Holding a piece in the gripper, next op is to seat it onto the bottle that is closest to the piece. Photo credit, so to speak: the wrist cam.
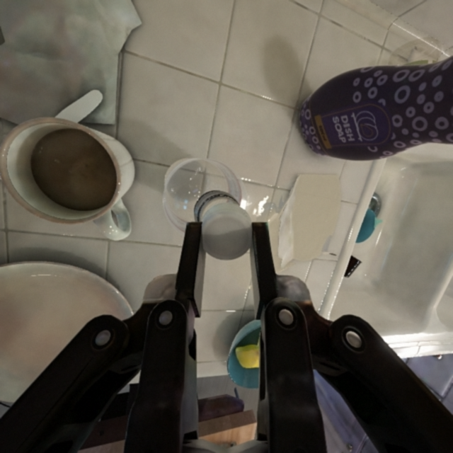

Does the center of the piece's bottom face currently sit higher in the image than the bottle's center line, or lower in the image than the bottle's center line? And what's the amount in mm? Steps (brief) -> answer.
Leading end at [226, 226], bottle at [222, 219]
Gap along the axis ≈ 7.6 mm
Pushed straight on, it lands at [222, 222]
Its miss has a component of 3.1 px down in the image
Scale that way ≈ 1.77 px/mm
Offset = 3.1 / 1.77 = 1.8 mm
=> Lower, 1.8 mm
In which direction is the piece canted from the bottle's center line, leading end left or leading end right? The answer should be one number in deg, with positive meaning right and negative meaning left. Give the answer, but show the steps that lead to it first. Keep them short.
Leading end at [226, 226]
10 mm back along its center line: [226, 235]
If it were straight, that would be at [231, 233]
The difference has a component of 5.3 px left
At about 2.07 px/mm, that's 5.3 / 2.07 = 2.6 mm
Its rear end leans asin(2.6 / 10) = 15° that way, so its leading end points right
=> 15
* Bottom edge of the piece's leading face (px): [226, 249]
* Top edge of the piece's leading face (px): [226, 202]
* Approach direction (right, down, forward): [-0.26, -0.30, 0.92]
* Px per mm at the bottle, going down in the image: 1.8
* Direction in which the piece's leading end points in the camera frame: [0.00, -0.39, 0.92]
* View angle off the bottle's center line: 21°
